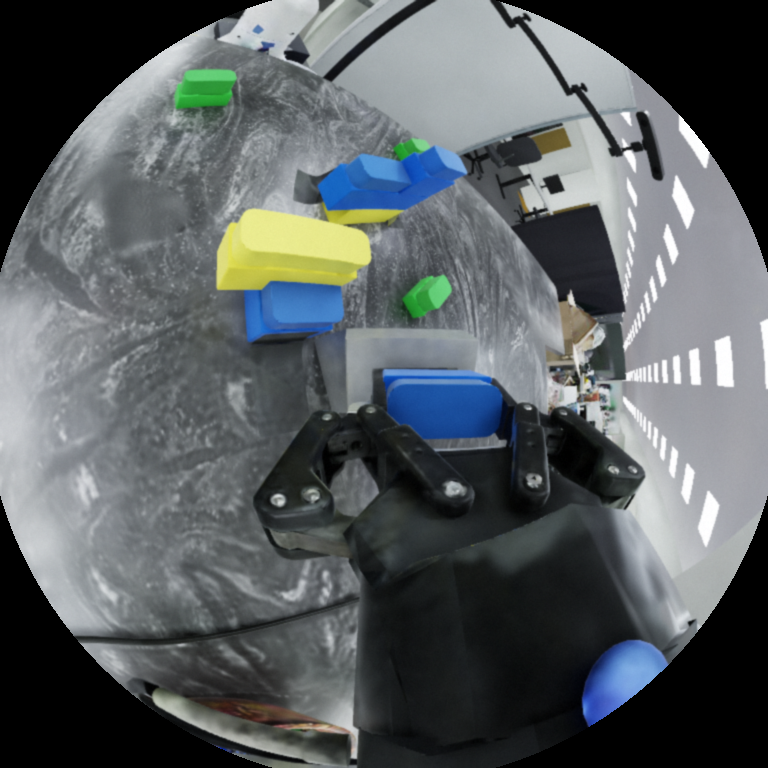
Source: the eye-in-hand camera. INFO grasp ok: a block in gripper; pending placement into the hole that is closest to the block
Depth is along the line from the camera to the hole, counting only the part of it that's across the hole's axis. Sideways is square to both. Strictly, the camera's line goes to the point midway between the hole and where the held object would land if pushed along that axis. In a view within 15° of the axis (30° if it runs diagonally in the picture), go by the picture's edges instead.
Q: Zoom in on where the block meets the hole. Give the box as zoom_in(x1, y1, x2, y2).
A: zoom_in(320, 300, 520, 500)
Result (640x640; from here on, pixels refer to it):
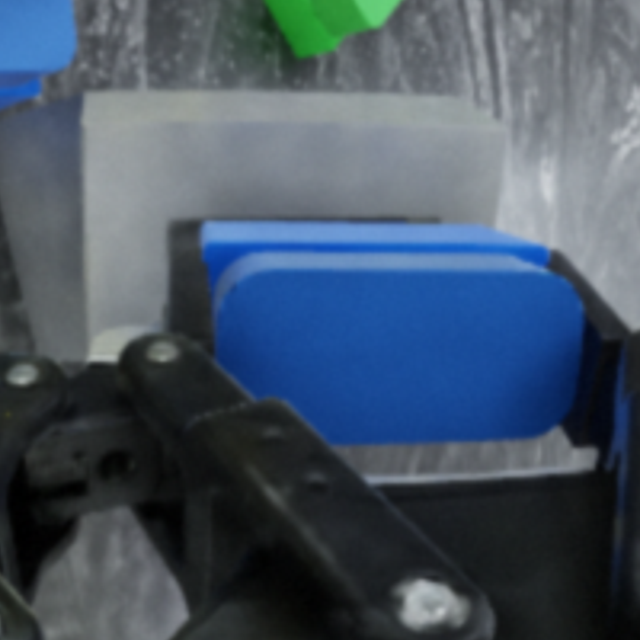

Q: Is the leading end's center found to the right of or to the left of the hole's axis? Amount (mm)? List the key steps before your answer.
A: Leading end at (344, 294), hole at (304, 283)
Gap along the axis ≈ 13.0 mm
Pushed straight in, it lands at (330, 271)
Its miss has a component of 28.9 px to the right
Scale that way ≈ 4.3 px/mm
Offset = 28.9 / 4.3 = 6.7 mm
Answer: 6.7 mm right

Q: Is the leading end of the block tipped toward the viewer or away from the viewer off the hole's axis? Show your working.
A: If it were straight, the block would be seen about 29° from end-on
It's seen about 14° from end-on
Its back end leans 29 - 14 = 15° toward the viewer, so its leading end points away from the viewer
Answer: Away

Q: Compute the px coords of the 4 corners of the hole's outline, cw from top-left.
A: (166, 219), (441, 216), (425, 340), (165, 349)

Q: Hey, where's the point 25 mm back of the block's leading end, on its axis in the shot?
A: (366, 316)

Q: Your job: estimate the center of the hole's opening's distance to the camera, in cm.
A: 20.5 cm

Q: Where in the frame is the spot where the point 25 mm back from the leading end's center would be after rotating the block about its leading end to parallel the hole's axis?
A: (376, 346)
